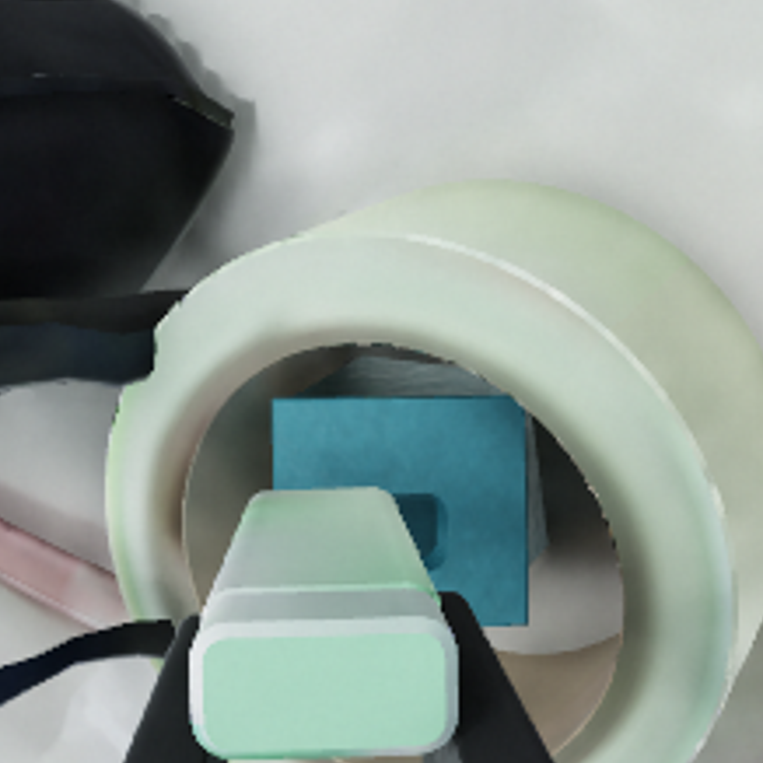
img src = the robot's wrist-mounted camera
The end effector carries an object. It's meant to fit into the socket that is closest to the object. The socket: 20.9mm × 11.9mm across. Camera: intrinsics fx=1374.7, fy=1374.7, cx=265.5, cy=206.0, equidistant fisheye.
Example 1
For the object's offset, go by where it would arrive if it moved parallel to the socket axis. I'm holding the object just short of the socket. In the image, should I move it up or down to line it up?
down

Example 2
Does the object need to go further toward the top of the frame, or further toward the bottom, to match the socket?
Further toward the bottom

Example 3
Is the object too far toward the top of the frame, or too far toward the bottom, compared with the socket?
Too far toward the top

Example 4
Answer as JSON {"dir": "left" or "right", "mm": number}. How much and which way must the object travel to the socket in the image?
{"dir": "right", "mm": 8.4}

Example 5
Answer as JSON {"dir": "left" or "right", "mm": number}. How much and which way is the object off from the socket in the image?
{"dir": "left", "mm": 8.4}

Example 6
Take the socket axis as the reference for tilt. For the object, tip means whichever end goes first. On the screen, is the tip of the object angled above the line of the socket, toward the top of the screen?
Yes

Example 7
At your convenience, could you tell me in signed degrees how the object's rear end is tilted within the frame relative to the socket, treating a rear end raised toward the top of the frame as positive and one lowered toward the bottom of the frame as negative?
-4°
